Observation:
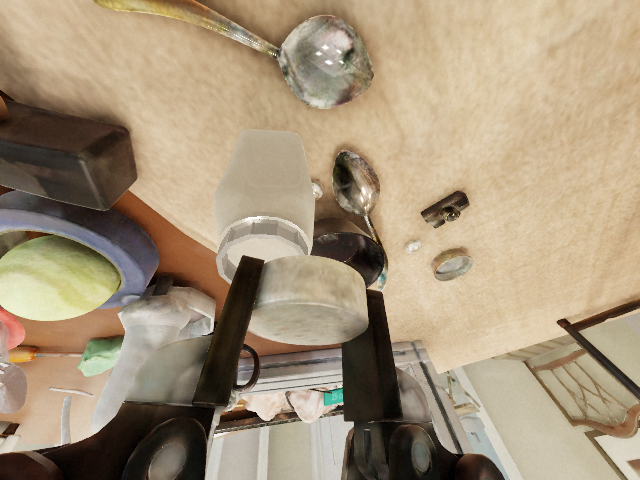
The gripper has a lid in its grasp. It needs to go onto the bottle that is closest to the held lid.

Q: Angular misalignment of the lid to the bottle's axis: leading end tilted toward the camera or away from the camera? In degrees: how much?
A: Toward, 10 degrees
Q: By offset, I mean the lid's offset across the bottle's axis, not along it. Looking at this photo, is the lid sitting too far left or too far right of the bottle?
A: It's sitting too far right.
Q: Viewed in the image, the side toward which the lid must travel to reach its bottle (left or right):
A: Left
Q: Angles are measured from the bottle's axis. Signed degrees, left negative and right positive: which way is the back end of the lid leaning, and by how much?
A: -8°
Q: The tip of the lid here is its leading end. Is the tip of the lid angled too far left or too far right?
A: Too far right
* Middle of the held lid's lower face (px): (308, 285)
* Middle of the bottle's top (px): (264, 268)
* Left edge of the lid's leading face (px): (252, 279)
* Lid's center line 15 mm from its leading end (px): (305, 326)
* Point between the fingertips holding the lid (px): (307, 284)
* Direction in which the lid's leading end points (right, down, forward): [0.04, -0.77, 0.63]
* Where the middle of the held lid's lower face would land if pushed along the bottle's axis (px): (306, 265)
